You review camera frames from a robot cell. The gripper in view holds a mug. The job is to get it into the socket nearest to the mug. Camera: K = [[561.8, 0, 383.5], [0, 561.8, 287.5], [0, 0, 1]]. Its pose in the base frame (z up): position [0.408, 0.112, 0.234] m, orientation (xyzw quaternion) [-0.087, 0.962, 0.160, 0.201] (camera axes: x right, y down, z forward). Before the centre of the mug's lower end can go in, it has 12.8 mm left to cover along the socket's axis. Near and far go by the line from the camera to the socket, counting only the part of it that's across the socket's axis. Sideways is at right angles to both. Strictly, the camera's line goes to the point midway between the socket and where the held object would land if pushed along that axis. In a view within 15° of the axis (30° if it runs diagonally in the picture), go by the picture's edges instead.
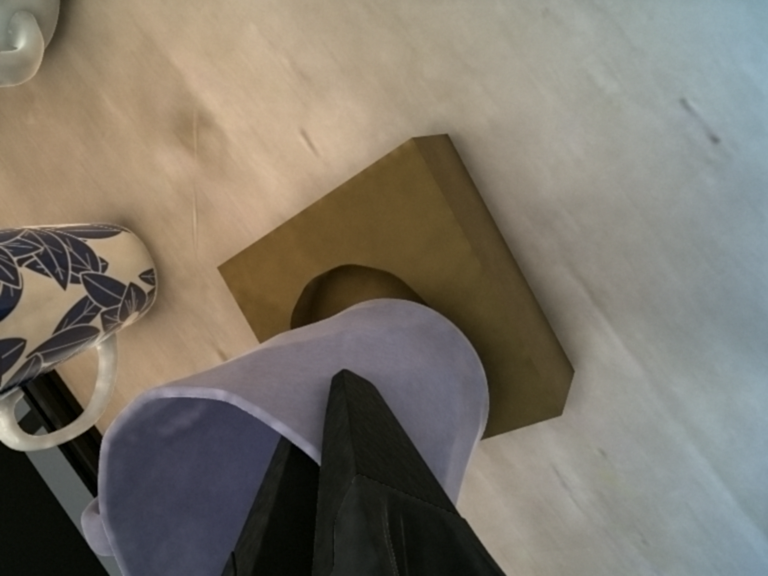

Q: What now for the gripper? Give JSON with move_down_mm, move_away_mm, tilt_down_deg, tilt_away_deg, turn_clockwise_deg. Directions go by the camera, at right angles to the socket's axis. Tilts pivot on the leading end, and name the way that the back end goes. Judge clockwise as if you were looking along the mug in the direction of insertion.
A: {"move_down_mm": -20.3, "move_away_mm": 11.0, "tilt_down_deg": 1, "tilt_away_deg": 0, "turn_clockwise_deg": 0}
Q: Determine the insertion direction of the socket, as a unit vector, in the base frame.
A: [0.00, 0.00, -1.00]
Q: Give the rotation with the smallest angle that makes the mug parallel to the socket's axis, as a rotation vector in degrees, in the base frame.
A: [-1, -1, 0]
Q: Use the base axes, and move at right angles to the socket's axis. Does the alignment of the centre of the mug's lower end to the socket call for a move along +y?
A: No
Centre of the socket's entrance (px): [364, 349]
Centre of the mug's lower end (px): [401, 383]
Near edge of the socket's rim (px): [419, 294]
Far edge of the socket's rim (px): [316, 396]
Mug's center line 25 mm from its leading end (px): [373, 412]
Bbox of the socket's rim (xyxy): [290, 265, 447, 427]
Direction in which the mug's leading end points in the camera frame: [0.43, -0.25, 0.87]
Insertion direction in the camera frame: [0.41, -0.27, 0.87]
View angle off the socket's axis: 35 degrees
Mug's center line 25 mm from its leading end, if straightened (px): [373, 414]
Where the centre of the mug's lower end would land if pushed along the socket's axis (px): [414, 370]
